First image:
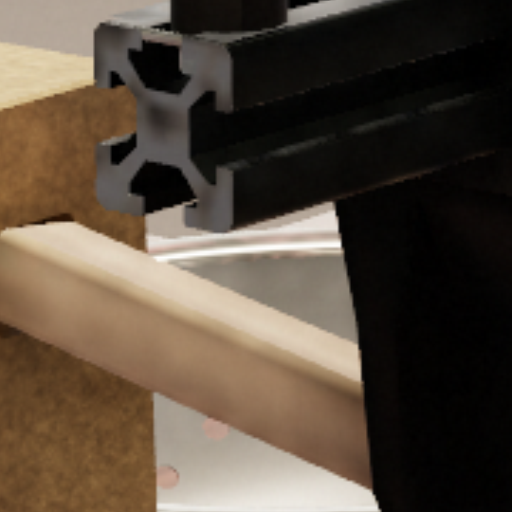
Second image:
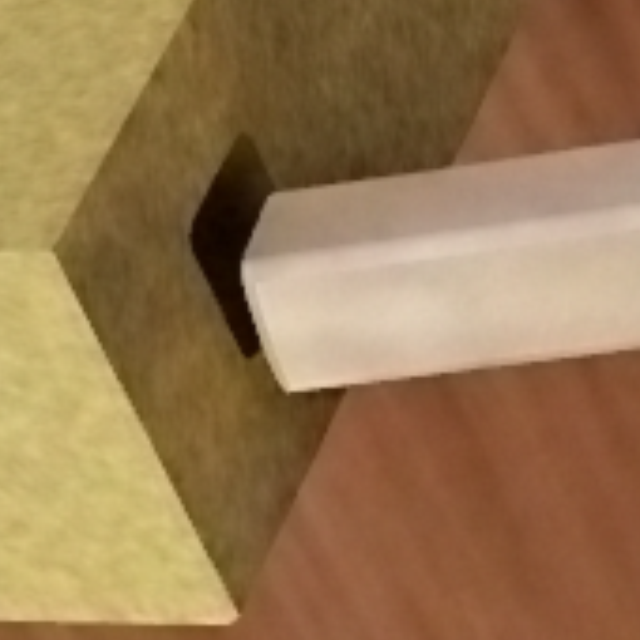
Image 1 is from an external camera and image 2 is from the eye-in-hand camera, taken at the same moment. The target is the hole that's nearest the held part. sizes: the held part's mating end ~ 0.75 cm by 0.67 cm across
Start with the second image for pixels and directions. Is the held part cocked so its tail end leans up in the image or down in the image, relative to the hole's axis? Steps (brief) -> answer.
Leading end at [266, 293]
10 mm back along its center line: [471, 267]
If it were straight, that would be at [461, 289]
The difference has a component of 21.7 px up in the image
At about 22.26 px/mm, that's 21.7 / 22.26 = 1.0 mm
Its tail end leans asin(1.0 / 10) = 6° that way, so its leading end points down in the image
Answer: Up
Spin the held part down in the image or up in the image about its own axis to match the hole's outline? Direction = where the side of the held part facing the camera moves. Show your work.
Across its leading end, its midline runs from [241, 228] to [291, 358]
Matched to the hole, that would run from [239, 234] to [293, 351]
So it's rolled about 7° up in the image
Answer: Down
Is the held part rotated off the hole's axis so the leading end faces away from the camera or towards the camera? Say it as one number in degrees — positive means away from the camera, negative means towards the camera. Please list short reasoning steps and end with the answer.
If it were straight, the held part would be seen about 61° from end-on
It's seen about 68° from end-on
Its tail end leans 68 - 61 = 7° away from the camera, so its leading end points towards the camera
Answer: -7
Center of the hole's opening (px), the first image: [35, 275]
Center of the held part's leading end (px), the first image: [23, 265]
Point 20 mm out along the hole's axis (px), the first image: [251, 321]
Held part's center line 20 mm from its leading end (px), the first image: [236, 357]
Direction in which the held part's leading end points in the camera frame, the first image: [-0.67, -0.29, 0.69]
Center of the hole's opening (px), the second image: [246, 245]
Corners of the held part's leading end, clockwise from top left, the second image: [259, 186], [308, 315], [274, 401], [223, 270]
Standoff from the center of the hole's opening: 0.8 mm
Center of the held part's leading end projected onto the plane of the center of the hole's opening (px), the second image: [252, 293]
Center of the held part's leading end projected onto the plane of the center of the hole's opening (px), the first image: [15, 264]
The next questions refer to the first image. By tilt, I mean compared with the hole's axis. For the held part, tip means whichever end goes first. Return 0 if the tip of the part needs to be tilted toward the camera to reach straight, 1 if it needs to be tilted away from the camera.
1
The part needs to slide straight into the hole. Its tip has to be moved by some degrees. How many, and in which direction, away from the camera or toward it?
3 degrees, away from the camera.
